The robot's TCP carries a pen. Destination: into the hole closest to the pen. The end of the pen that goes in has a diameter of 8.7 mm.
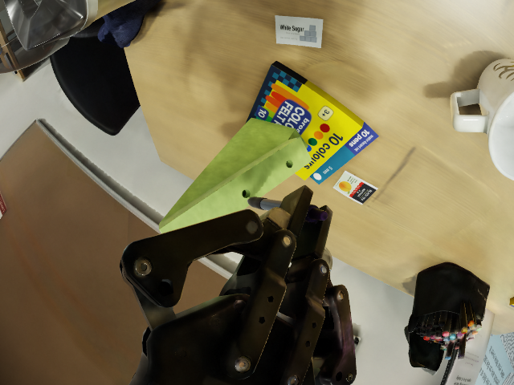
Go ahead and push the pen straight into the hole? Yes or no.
No. Swing the pen's back end 6° away from the camera, pivoting on its leading end. Move the pen 7 mm up in the image and 4 mm towards the camera. Then guide it straight in.
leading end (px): [248, 200]
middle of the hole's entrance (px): [246, 193]
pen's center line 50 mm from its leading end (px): [264, 204]
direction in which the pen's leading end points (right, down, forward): [-0.31, -0.02, 0.95]
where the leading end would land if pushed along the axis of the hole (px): [247, 200]
